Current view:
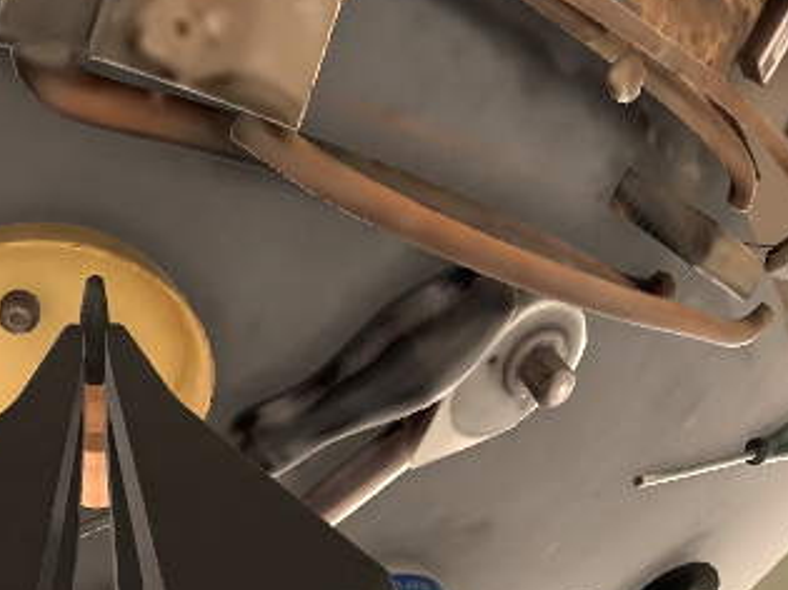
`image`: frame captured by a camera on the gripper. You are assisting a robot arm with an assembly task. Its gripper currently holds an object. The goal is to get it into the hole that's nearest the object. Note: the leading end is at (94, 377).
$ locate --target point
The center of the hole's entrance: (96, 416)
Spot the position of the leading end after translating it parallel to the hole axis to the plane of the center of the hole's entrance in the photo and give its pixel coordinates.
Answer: (95, 431)
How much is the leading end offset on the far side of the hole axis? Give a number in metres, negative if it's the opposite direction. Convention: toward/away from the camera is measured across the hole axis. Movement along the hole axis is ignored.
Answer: -0.004
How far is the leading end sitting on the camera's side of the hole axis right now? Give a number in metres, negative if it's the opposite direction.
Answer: +0.004
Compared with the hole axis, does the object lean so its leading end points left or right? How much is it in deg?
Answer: 0°
